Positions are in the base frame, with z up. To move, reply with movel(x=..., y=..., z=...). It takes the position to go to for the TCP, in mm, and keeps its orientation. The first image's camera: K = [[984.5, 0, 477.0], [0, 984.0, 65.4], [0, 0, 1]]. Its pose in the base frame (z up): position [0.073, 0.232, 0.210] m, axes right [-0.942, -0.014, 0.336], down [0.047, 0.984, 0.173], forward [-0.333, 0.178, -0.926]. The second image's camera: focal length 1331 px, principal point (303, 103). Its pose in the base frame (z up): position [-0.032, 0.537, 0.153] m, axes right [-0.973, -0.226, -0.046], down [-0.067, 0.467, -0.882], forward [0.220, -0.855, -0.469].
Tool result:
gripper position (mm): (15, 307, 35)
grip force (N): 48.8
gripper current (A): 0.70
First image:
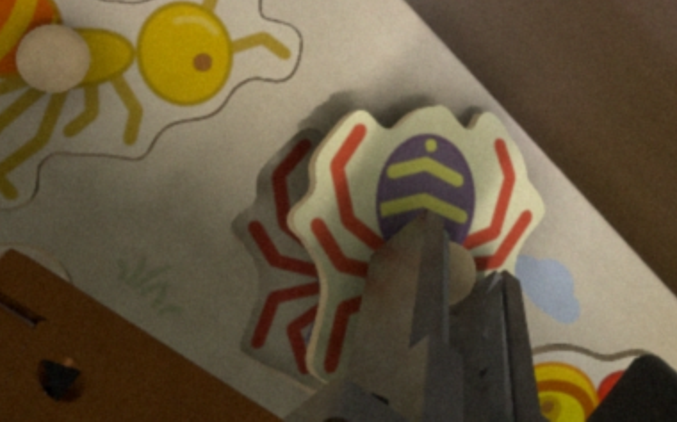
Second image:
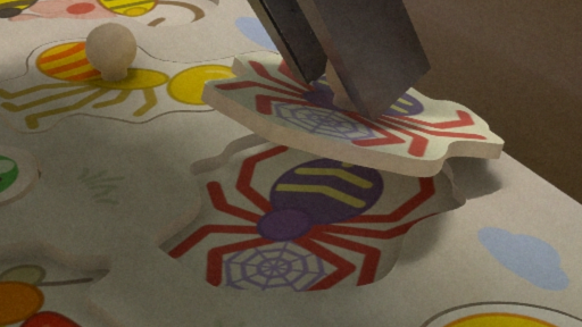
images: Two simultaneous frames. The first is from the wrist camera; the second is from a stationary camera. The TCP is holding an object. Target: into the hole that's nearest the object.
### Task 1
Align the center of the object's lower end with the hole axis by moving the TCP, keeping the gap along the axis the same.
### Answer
movel(x=23, y=314, z=35)
